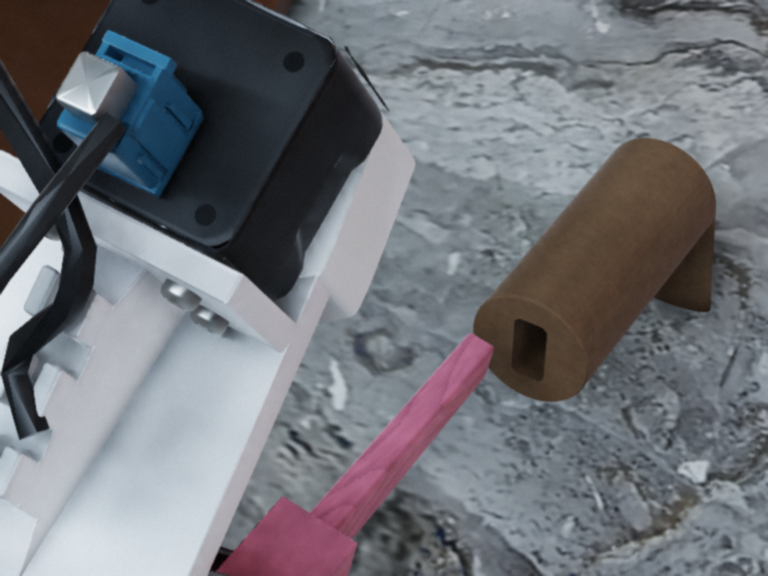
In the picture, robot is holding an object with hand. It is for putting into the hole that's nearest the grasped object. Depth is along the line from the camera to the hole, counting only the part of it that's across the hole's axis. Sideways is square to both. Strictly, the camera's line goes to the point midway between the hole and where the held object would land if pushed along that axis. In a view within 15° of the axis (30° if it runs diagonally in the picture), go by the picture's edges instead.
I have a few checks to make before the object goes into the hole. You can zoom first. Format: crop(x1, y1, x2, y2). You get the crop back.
crop(340, 210, 620, 490)
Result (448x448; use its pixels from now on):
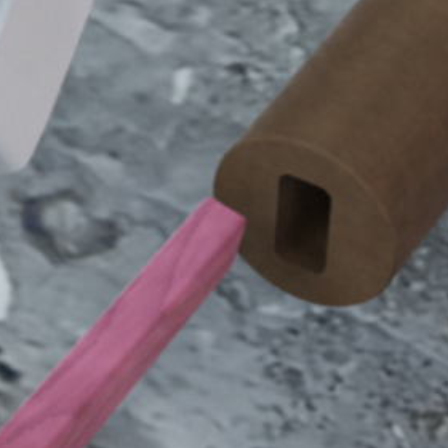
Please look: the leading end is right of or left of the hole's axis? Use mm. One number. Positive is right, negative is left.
-7.2
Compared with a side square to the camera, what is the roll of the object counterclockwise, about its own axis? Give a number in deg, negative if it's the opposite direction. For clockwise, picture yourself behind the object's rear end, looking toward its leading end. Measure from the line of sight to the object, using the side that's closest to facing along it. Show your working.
Across its leading end, its midline runs from (200, 216) to (242, 241)
Square to the camera, that would run from (202, 212) to (240, 244)
So it's rolled about 14° counterclockwise
Answer: 14
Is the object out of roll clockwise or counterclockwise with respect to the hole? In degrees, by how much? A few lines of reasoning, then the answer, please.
Across its leading end, its midline runs from (200, 216) to (242, 241)
Matched to the hole, that would run from (200, 219) to (243, 238)
So it's rolled about 12° clockwise
Answer: Clockwise, 12°
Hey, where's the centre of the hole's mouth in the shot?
(302, 224)
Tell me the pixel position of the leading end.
(221, 228)
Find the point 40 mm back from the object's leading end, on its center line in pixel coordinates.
(48, 432)
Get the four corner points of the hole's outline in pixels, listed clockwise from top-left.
(279, 170), (331, 191), (324, 277), (273, 256)
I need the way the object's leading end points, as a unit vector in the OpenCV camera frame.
[0.52, -0.56, 0.64]
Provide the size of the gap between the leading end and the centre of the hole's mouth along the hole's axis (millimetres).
8.6 mm
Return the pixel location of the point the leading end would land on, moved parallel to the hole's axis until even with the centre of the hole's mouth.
(256, 187)
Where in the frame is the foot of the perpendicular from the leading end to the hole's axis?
(268, 265)
